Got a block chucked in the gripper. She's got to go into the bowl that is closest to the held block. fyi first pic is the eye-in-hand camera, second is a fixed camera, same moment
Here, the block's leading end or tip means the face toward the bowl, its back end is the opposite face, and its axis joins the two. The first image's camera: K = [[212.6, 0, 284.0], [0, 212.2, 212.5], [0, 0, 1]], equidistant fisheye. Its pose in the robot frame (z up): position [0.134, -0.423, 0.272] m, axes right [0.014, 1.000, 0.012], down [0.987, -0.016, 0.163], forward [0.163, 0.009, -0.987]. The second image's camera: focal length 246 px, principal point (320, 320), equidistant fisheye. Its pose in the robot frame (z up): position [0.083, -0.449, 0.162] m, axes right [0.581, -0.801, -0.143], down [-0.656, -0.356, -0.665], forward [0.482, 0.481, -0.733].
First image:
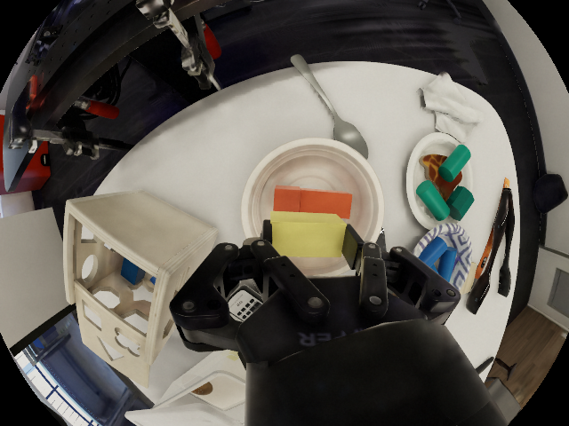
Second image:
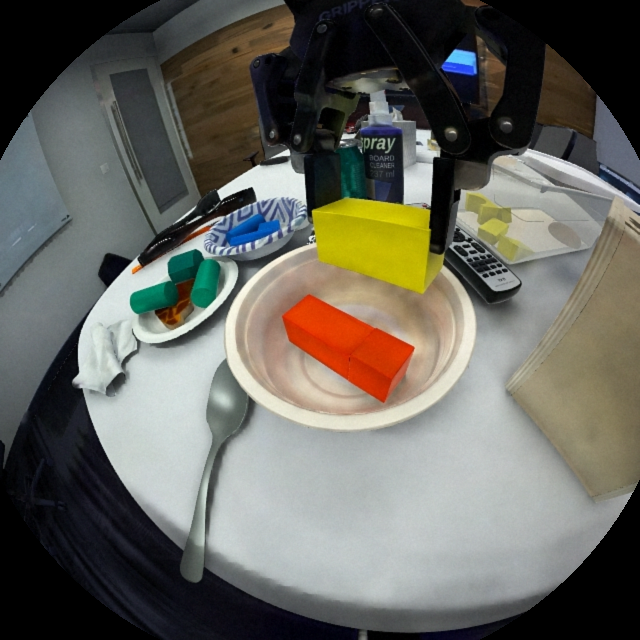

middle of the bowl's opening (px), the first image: (316, 213)
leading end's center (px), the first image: (302, 227)
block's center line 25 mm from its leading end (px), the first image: (307, 238)
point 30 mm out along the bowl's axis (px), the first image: (321, 218)
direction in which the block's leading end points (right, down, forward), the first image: [-0.07, -0.27, 0.96]
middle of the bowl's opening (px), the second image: (347, 300)
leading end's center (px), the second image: (379, 263)
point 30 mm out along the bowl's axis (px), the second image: (343, 259)
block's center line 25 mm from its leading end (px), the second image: (379, 217)
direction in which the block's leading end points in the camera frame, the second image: [0.12, 0.76, 0.64]
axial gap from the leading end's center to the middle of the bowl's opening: 2.7 cm
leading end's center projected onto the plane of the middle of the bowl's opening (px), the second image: (378, 301)
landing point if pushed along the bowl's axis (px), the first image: (300, 221)
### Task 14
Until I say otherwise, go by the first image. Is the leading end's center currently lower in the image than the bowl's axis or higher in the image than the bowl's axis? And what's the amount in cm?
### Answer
lower, 0.9 cm
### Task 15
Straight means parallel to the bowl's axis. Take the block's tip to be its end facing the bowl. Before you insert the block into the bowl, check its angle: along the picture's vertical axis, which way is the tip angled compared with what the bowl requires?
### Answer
Up
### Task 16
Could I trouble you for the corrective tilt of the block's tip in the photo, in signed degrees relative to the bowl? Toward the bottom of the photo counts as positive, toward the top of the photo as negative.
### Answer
+7°
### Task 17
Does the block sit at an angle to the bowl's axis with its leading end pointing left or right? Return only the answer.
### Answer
left
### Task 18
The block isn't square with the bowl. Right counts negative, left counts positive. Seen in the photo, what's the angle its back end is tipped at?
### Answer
-3°
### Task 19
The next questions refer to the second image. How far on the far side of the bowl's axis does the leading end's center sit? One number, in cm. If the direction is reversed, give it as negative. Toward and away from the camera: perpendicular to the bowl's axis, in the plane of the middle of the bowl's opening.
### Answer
-0.1
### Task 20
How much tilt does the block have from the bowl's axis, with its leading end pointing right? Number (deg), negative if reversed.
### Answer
0
